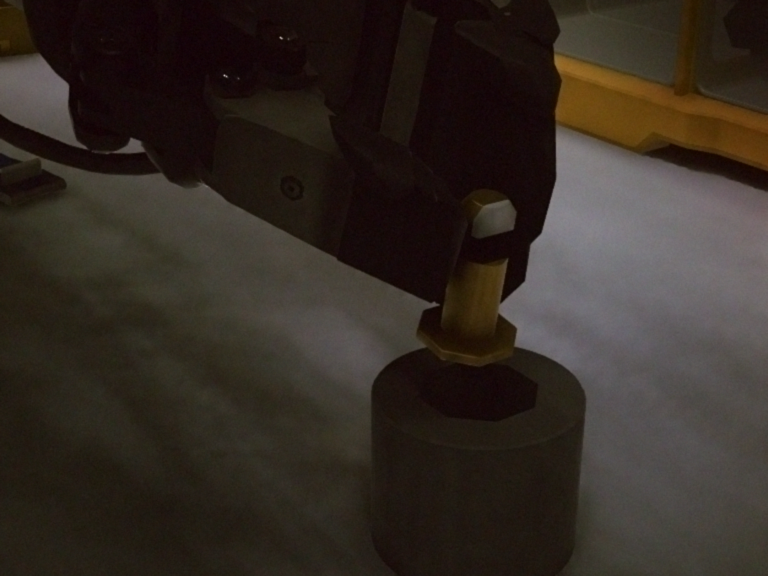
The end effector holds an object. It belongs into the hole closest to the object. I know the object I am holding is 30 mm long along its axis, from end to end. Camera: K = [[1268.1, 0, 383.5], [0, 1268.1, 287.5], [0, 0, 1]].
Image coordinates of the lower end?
(466, 338)
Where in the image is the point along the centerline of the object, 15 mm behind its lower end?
(477, 269)
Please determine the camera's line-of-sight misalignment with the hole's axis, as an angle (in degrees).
60.7
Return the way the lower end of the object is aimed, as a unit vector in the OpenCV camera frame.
[-0.11, 0.85, 0.52]
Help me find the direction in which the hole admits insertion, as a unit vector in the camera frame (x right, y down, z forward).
[0.00, 0.91, 0.42]
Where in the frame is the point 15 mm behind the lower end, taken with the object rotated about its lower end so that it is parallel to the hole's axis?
(468, 264)
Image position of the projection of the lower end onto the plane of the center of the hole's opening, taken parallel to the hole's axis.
(463, 400)
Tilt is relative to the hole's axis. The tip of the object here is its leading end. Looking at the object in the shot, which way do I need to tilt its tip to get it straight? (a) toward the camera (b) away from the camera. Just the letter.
a
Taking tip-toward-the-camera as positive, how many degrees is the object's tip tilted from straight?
-6.5 degrees
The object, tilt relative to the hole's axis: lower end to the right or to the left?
Left
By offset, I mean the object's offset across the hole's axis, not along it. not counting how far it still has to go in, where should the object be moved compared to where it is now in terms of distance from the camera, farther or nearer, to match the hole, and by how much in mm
farther, 4.2 mm
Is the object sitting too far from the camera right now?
No
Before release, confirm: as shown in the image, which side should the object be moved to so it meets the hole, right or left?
Right
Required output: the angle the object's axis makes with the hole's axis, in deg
9.1
